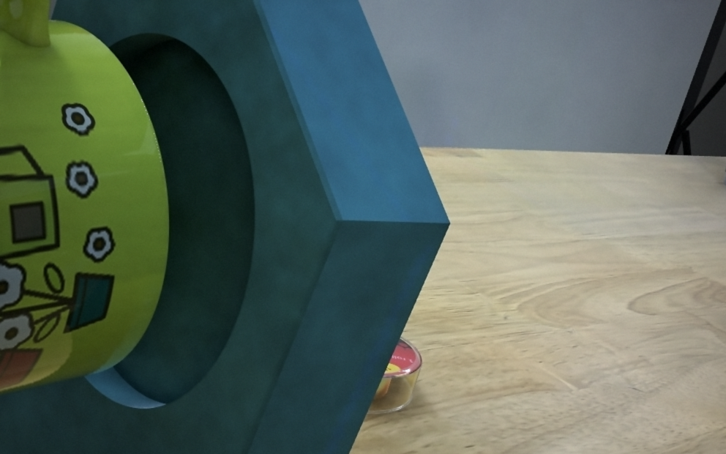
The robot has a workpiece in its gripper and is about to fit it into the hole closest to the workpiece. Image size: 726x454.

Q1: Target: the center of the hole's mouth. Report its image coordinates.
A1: [136, 220]
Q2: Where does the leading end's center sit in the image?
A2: [64, 198]
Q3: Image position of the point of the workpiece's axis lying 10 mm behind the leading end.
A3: [28, 203]
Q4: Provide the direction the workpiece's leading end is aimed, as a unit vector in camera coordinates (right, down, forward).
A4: [0.70, -0.12, 0.70]
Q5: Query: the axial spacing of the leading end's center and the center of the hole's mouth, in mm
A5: 12.1
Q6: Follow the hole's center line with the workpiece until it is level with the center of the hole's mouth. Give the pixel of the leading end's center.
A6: [108, 200]
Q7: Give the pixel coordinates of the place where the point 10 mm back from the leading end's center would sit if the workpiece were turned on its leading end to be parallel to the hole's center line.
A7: [27, 197]
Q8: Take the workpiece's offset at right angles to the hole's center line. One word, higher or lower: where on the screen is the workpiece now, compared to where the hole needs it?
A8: higher
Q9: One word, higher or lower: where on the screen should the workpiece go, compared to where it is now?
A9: lower
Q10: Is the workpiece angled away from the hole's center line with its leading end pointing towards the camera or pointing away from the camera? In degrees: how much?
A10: 1° away
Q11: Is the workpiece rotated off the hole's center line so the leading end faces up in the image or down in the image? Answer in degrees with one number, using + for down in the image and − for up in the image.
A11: -8
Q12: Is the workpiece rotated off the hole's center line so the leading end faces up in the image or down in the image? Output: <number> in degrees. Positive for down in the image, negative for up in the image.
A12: -8
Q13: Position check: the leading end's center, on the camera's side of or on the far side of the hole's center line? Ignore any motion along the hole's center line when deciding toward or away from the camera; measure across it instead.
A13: far side
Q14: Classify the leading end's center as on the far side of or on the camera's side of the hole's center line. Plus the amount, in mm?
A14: 12.4 mm to the far side
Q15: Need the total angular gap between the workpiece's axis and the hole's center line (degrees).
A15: 8
